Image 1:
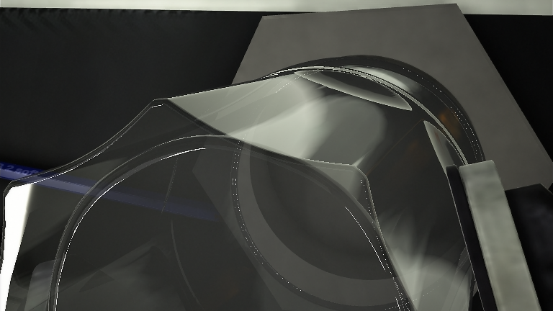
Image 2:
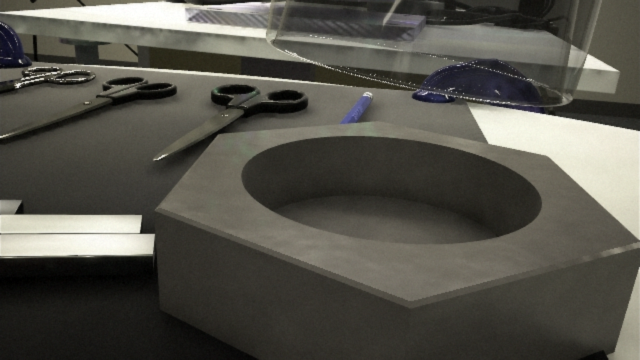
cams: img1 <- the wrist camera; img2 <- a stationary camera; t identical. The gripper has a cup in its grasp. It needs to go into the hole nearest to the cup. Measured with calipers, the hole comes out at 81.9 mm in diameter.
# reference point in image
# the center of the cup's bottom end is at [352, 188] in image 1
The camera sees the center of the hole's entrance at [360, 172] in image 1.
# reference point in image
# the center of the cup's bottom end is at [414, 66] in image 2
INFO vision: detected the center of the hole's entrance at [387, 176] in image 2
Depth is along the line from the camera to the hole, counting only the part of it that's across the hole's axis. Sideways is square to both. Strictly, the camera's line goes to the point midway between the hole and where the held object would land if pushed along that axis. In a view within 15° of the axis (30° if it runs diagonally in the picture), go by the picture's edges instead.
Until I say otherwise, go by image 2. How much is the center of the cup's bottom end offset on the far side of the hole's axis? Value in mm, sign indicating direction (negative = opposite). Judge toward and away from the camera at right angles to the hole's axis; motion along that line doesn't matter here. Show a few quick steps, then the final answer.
Image 2: leading end at [414, 66], hole at [387, 176]
Image 1: leading end at [352, 188], hole at [360, 172]
Let g be the gap along the axis, d the offset away from image 2's camera, and s the offset to the right in image 2
s ≈ 3.8 mm
In image 2 it looks 29.1 mm out along the axis: 0.94 g + 0.34 d = 29.1
In image 1 it looks -0.1 mm across the axis (right is positive): -0.94 d - 0.35 s = -0.1
Solving: g = 31.4 mm, d = -1.3 mm
=> -1.3

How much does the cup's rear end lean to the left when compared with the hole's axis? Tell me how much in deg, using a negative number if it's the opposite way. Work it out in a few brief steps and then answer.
Leading end at [414, 66]
10 mm back along its center line: [423, 26]
If it were straight, that would be at [418, 26]
The difference has a component of 4.7 px to the right
At about 4.01 px/mm, that's 4.7 / 4.01 = 1.2 mm
Its rear end leans asin(1.2 / 10) = 7° that way, so its leading end points to the left
=> -7

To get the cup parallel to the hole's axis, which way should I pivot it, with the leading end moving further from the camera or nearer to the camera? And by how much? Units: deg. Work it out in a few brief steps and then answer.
If it were straight, the cup would be seen about 82° from end-on
It's seen about 84° from end-on
Its rear end leans 84 - 82 = 2° further from the camera, so its leading end points nearer to the camera
=> Further, 2 degrees

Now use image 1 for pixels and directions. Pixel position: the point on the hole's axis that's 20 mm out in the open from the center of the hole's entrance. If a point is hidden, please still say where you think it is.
[352, 188]

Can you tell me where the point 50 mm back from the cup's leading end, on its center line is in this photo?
[316, 226]

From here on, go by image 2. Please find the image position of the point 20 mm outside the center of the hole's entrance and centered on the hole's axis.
[395, 107]

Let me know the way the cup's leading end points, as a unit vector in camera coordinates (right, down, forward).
[-0.17, 0.93, 0.34]

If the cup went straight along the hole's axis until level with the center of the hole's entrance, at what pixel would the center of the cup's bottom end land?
[401, 179]

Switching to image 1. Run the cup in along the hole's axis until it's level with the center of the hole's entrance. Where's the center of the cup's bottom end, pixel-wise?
[365, 162]

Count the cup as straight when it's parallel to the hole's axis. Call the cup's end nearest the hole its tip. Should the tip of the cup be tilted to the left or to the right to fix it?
The tip should be tilted to the left.

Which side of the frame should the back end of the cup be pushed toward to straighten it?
Right
